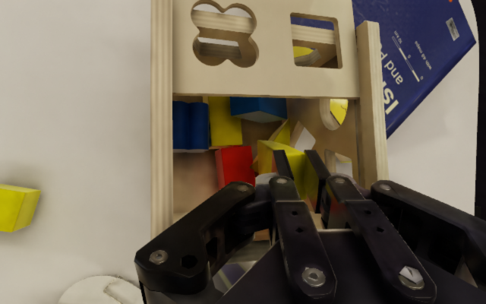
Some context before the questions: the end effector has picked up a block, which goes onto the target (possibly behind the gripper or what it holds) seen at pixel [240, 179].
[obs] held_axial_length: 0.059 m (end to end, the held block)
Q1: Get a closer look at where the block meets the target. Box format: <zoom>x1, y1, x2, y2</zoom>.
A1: <zoom>170, 70, 360, 260</zoom>
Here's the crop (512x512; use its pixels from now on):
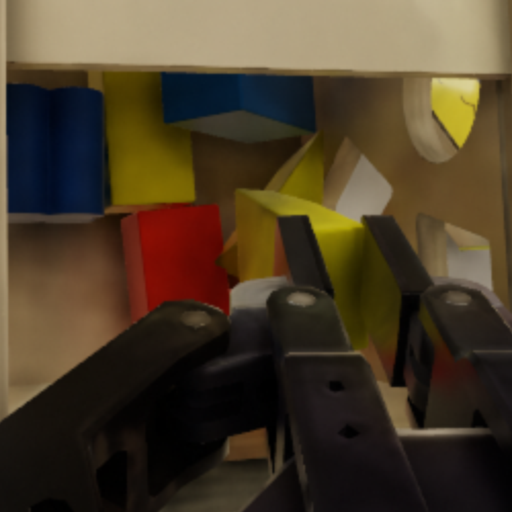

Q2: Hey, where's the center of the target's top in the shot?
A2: (189, 295)

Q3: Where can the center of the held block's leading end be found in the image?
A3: (257, 233)

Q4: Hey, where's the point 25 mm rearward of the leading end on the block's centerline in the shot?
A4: (287, 253)

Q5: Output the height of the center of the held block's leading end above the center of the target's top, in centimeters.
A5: 2.73

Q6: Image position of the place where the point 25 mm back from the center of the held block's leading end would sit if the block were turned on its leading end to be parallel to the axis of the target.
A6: (292, 227)

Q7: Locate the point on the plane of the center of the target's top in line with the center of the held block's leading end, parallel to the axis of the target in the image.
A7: (226, 239)

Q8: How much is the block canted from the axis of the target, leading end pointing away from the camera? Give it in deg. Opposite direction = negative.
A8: 4.2

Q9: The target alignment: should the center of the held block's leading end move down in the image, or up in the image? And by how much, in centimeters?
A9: 1.75 cm down

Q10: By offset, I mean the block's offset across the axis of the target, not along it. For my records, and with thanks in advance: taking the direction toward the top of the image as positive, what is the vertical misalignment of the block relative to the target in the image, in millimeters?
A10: +17.5 mm

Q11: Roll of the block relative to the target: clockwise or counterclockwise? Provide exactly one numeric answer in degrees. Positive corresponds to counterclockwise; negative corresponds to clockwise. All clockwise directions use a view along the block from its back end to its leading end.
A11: 0.9

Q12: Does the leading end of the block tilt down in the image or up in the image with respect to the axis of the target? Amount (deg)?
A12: 16.0° up

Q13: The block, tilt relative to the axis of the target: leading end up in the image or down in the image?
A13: up

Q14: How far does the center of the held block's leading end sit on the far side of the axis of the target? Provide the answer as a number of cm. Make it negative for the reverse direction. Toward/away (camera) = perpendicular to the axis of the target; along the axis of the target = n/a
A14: 1.47

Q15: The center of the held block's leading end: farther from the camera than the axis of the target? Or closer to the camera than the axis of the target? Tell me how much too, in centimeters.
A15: 1.47 cm farther
